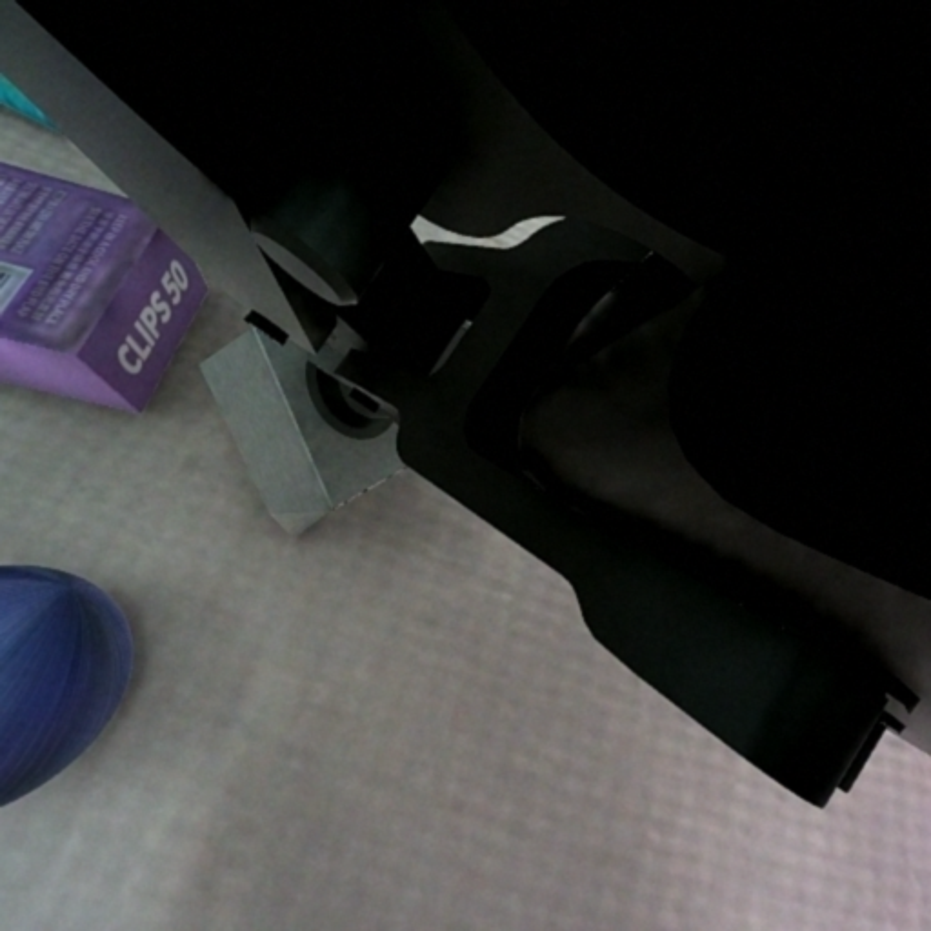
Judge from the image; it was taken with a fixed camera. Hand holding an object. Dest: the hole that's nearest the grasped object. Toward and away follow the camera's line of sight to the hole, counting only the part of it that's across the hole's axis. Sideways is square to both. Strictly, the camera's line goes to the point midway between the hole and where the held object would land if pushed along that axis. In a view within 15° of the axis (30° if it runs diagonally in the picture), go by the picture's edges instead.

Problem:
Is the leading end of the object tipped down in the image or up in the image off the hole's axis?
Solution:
Up
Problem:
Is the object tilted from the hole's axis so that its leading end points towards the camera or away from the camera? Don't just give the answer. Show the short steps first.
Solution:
If it were straight, the object would be seen about 40° from end-on
It's seen about 33° from end-on
Its rear end leans 40 - 33 = 7° towards the camera, so its leading end points away from the camera
So: Away
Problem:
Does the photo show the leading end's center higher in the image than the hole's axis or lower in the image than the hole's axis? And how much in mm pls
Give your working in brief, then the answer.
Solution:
Leading end at (371, 380), hole at (357, 384)
Gap along the axis ≈ 6.3 mm
Pushed straight in, it lands at (357, 385)
Its miss has a component of 1.1 px down in the image
Scale that way ≈ 3.55 px/mm
Offset = 1.1 / 3.55 = 0.3 mm
So: 0.3 mm lower
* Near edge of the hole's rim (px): (321, 397)
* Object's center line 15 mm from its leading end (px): (403, 374)
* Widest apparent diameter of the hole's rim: 92 px
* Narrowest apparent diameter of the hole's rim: 70 px
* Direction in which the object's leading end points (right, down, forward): [-0.70, -0.04, 0.71]
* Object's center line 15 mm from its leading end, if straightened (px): (406, 367)
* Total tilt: 9°
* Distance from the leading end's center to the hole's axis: 0.3 mm
